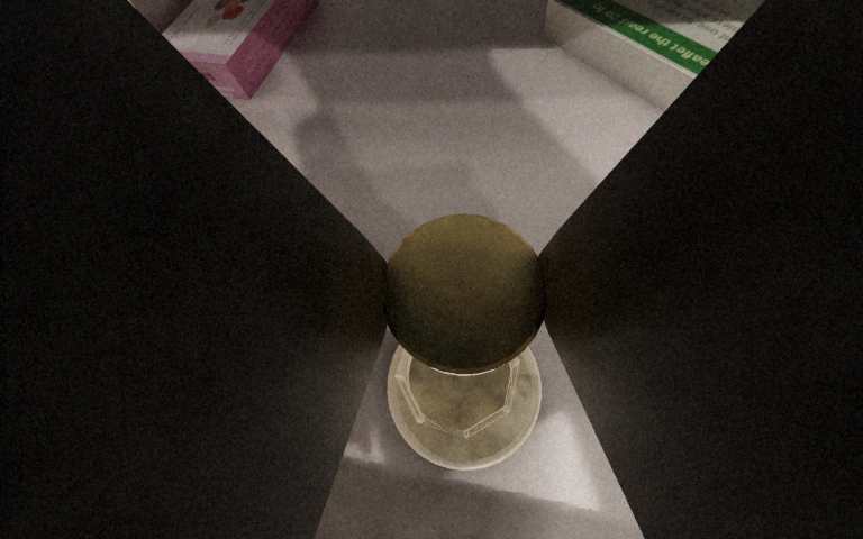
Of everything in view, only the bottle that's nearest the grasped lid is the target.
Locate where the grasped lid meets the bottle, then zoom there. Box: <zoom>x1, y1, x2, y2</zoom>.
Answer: <zoom>270, 140, 650, 520</zoom>
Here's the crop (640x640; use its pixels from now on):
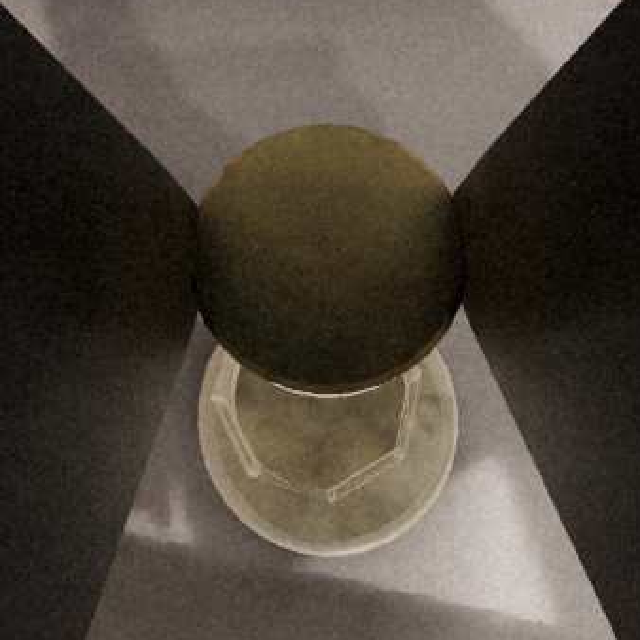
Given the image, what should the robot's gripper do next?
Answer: Tilt the grasped lid's back end 3° to the left and 7° toward the top of the picture, pivoting on its lower end. Move the grasped lid 0.25 cm to the left and 1.55 cm toward the bottom of the picture. Then guide it straight on.
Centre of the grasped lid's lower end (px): [325, 265]
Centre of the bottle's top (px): [315, 384]
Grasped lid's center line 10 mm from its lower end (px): [325, 247]
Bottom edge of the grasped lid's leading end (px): [330, 397]
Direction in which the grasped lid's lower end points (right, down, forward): [0.08, 0.32, 0.94]
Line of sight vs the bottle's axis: 11°
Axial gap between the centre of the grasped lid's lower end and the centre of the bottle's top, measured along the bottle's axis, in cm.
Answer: Can't tell exactly when looking along the axis: probably 0.00 to 1.10 cm. A side view would settle it.
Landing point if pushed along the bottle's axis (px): [328, 284]
